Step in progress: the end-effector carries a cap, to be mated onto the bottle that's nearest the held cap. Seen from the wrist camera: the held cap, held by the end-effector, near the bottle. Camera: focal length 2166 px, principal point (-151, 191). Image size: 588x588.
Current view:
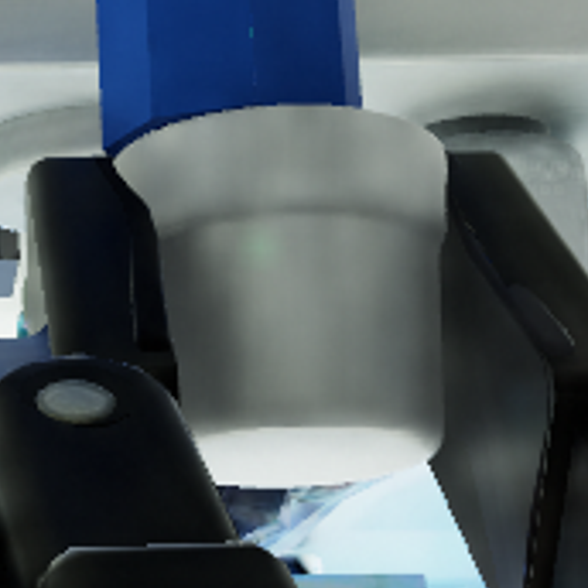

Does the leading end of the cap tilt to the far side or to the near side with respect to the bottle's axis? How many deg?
2 deg to the far side
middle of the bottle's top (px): (233, 150)
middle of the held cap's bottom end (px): (274, 165)
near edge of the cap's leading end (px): (271, 103)
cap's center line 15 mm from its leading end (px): (286, 354)
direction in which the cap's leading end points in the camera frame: [0.00, -0.94, 0.34]
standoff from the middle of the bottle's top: 0.0014 m
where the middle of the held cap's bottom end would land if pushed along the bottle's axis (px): (273, 148)
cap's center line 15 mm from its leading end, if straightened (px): (288, 355)
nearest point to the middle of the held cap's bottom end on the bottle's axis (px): (234, 167)
